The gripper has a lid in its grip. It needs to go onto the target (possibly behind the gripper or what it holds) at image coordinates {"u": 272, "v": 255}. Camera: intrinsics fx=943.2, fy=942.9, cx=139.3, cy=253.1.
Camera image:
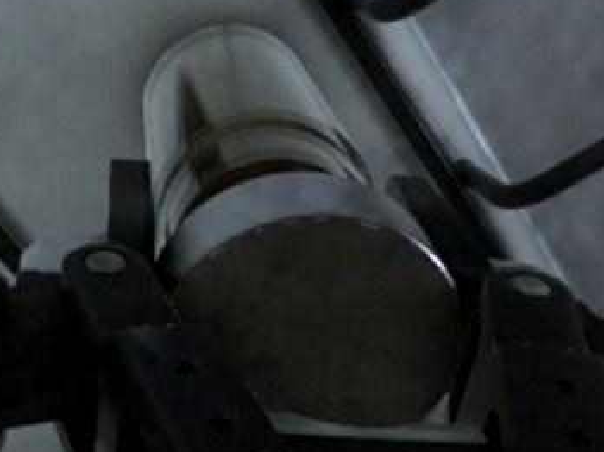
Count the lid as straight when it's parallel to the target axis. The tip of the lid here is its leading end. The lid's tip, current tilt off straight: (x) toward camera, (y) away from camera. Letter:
x

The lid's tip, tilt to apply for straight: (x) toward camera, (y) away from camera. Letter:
y

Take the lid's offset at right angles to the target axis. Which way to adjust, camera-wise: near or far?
Far.

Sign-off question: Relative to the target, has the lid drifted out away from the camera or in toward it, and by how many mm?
In toward the camera, 1.7 mm

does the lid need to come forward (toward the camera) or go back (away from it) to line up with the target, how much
back, 1.7 mm
